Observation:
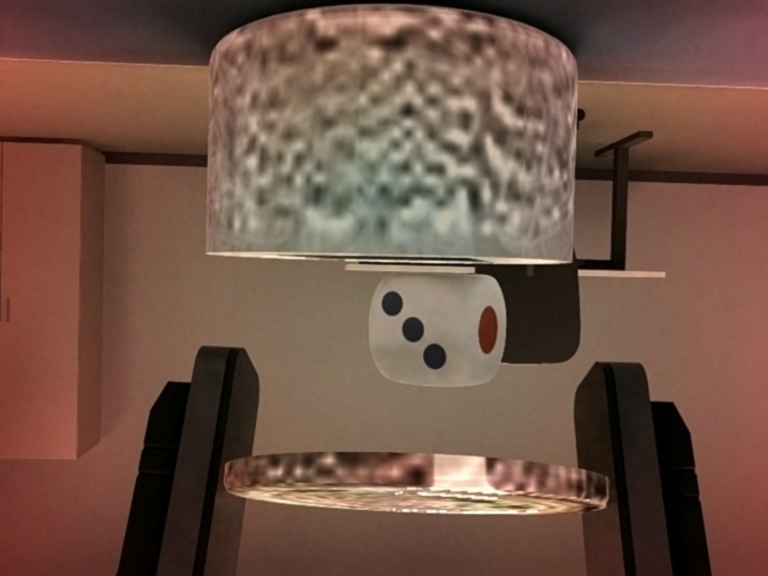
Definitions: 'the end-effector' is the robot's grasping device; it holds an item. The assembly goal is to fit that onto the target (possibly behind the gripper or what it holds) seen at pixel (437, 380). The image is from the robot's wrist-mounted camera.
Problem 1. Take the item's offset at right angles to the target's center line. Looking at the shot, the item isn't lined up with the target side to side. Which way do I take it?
Right
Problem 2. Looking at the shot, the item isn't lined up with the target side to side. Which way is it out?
Left
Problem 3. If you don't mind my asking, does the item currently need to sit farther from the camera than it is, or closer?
farther
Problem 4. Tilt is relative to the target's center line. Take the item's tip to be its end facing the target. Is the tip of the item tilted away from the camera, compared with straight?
Yes
